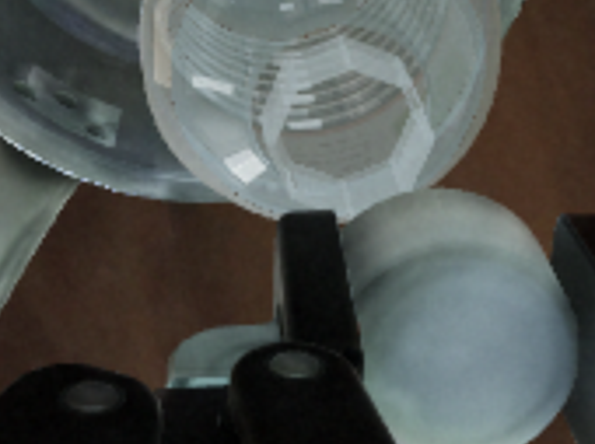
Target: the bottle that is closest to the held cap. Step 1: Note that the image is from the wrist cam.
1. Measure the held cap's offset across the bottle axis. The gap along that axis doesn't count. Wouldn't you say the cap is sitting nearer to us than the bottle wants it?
No

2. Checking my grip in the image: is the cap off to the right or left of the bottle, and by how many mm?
Right, 3.2 mm
